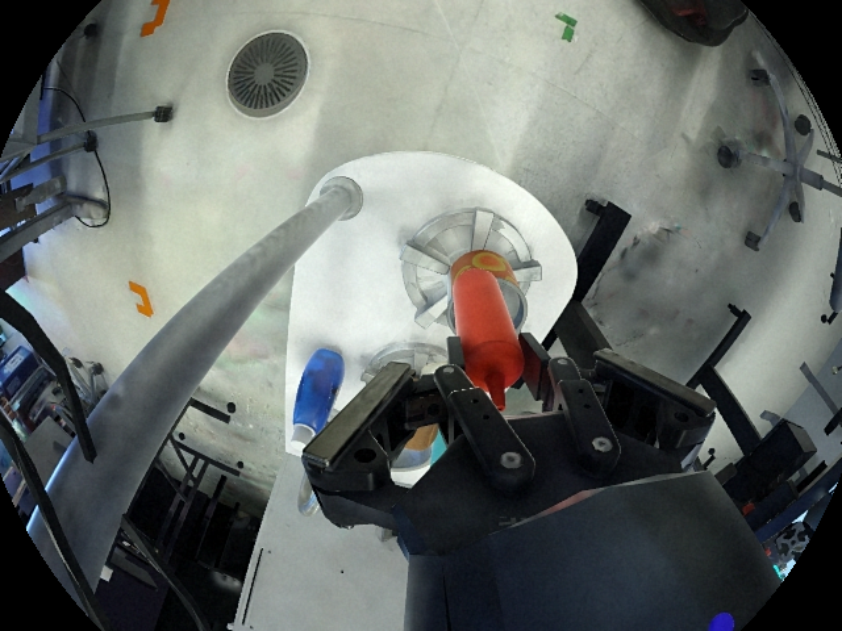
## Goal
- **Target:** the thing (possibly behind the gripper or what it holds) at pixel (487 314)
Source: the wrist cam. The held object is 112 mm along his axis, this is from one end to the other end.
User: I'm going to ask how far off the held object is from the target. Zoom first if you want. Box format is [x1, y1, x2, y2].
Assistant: [290, 180, 610, 500]
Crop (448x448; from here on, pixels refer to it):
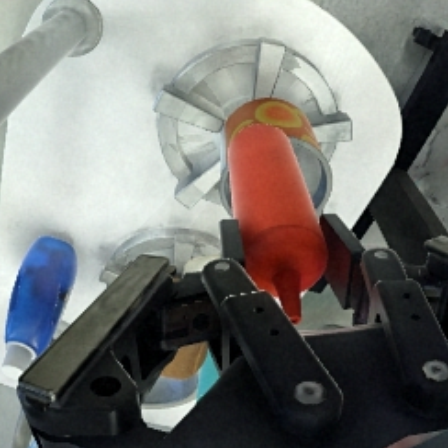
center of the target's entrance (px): (276, 188)
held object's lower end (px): (259, 151)
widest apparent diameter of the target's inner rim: 101 px
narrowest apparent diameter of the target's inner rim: 85 px
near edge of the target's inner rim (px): (266, 143)
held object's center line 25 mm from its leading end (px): (265, 177)
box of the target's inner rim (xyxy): [225, 142, 326, 228]
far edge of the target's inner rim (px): (284, 227)
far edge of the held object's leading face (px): (265, 177)
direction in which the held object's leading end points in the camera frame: [0.04, -0.56, 0.83]
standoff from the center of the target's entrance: 2.6 mm
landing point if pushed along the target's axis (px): (259, 149)
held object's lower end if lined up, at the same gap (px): (277, 190)
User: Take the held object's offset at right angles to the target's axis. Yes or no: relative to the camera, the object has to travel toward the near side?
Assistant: No
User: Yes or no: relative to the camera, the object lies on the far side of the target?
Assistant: No
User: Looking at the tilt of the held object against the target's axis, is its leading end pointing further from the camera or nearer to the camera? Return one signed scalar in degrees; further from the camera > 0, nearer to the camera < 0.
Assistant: 0
